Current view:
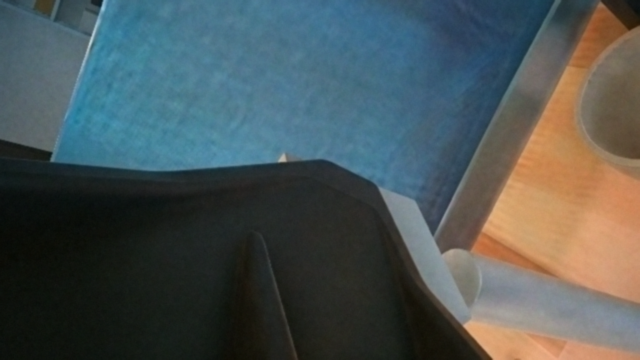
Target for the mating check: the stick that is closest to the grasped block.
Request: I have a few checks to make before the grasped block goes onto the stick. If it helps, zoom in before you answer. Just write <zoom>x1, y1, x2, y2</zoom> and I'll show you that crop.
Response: <zoom>280, 70, 570, 360</zoom>
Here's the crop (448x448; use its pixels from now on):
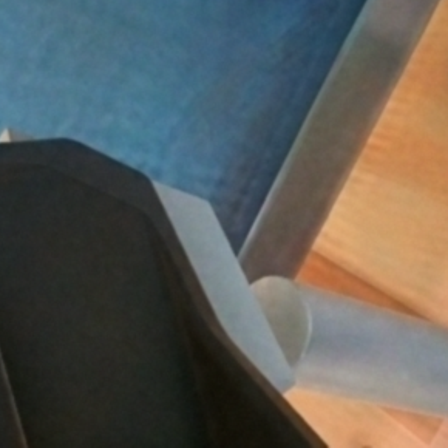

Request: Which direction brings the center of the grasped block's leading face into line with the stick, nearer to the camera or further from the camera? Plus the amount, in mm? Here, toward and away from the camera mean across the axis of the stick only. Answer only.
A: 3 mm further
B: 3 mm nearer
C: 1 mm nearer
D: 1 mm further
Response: A

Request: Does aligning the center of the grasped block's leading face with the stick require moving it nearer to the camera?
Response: no

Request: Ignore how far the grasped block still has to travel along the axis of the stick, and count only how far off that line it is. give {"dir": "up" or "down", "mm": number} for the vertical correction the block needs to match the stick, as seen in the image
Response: {"dir": "up", "mm": 6}
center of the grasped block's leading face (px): [175, 351]
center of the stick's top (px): [266, 327]
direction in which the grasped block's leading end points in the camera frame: [0.83, 0.29, 0.47]
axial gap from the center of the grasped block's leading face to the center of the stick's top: 18 mm
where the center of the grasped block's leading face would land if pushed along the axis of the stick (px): [274, 372]
